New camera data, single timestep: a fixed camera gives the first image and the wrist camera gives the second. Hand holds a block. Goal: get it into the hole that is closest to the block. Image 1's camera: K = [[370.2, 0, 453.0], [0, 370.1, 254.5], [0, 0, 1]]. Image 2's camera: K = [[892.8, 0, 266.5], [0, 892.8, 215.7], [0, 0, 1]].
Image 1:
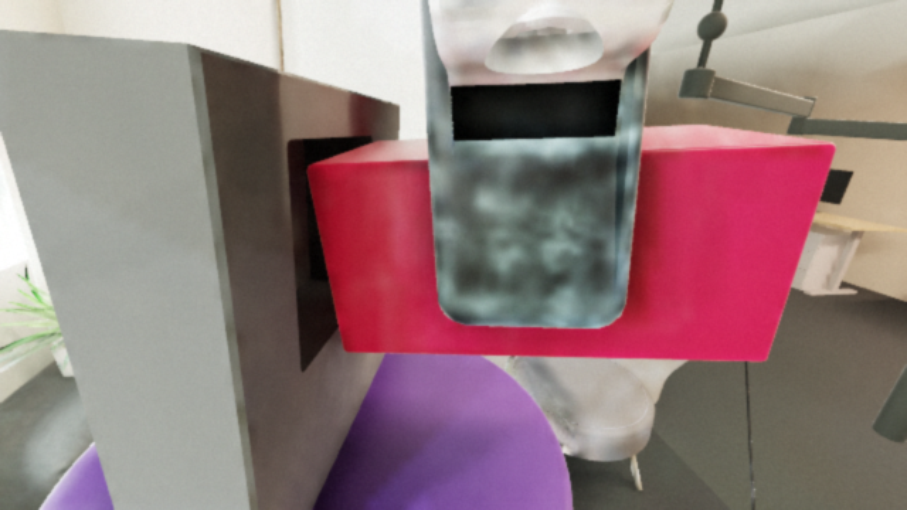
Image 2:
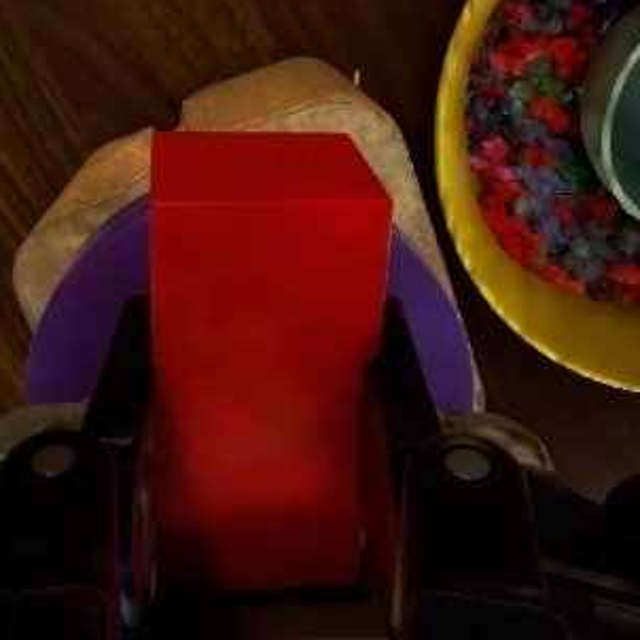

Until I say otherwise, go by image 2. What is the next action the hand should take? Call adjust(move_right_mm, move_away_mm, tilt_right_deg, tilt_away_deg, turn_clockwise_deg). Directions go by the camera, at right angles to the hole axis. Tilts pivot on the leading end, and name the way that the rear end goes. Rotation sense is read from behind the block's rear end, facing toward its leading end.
adjust(2.0, 0.0, -2, 7, 4)

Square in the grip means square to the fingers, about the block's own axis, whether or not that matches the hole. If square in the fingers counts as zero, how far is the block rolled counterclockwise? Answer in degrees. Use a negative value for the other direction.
6

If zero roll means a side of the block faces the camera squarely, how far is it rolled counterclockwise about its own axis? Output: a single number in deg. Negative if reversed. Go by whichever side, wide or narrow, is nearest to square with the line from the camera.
7

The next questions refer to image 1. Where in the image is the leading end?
(360, 234)

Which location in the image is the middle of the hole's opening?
(342, 236)

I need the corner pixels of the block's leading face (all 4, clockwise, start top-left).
(302, 165), (375, 140), (392, 273), (342, 354)

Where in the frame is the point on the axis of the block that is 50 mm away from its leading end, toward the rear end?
(667, 230)

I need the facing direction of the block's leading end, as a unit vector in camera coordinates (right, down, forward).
[-0.99, 0.01, 0.13]

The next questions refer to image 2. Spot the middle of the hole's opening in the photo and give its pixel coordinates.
(261, 536)

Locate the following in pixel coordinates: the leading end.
(249, 522)

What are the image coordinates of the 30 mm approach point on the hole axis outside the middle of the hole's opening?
(263, 358)

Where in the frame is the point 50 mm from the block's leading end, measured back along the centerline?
(260, 226)

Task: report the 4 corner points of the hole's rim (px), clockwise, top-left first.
(165, 482), (351, 480), (381, 603), (148, 607)

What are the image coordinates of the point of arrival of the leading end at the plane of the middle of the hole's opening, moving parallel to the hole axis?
(249, 536)

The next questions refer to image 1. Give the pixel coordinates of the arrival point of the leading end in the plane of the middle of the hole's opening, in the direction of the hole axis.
(346, 233)

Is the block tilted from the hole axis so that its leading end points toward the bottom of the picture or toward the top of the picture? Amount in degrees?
Down, 7°

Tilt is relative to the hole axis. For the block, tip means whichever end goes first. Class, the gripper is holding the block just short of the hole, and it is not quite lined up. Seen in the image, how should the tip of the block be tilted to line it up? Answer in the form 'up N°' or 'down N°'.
up 7°
